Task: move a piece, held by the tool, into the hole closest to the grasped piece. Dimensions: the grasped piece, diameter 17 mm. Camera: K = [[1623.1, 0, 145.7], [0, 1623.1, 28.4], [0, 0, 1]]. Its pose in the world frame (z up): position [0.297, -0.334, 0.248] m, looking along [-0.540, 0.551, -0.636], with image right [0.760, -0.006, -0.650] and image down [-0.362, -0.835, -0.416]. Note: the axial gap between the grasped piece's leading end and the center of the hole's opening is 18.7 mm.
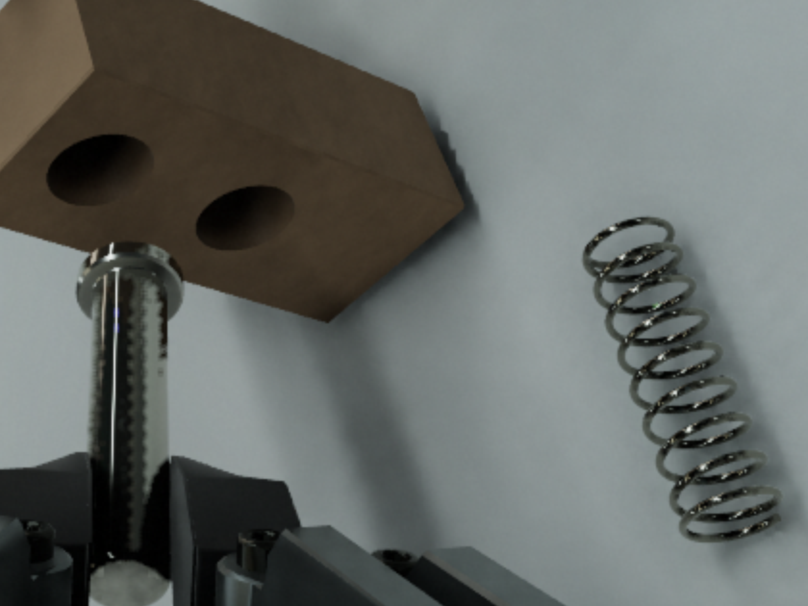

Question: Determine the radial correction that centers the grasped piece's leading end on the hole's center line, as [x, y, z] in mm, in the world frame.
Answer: [2.6, 0.8, 4.5]

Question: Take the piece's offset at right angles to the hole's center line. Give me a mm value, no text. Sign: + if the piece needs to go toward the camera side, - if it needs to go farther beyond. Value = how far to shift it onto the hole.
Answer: 5

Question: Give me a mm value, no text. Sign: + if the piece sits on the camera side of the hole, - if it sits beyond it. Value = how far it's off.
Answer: -5

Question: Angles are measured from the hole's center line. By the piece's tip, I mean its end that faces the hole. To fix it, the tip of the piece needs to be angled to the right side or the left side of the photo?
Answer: It needs to be angled to the left side.

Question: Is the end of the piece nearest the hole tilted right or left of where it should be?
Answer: right
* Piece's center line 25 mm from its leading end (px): [128, 395]

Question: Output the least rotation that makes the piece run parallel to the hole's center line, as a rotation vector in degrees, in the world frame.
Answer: [17, 5, 0]
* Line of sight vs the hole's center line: 51.7°

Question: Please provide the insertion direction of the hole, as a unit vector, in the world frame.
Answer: [-0.28, 0.96, 0.00]

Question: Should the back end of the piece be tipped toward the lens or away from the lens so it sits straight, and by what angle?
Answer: Away from the lens, 14.8°
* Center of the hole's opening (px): [100, 170]
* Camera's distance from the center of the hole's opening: 26.8 cm
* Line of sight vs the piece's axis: 41.9°
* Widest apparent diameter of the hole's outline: 110 px
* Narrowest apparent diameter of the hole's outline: 68 px

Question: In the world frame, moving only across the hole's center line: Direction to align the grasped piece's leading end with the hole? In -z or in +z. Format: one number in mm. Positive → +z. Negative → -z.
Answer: 4
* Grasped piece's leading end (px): [130, 280]
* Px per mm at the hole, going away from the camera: 3.8
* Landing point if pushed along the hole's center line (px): [106, 189]

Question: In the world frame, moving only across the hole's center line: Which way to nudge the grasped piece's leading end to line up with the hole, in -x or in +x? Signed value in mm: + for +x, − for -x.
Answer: 3
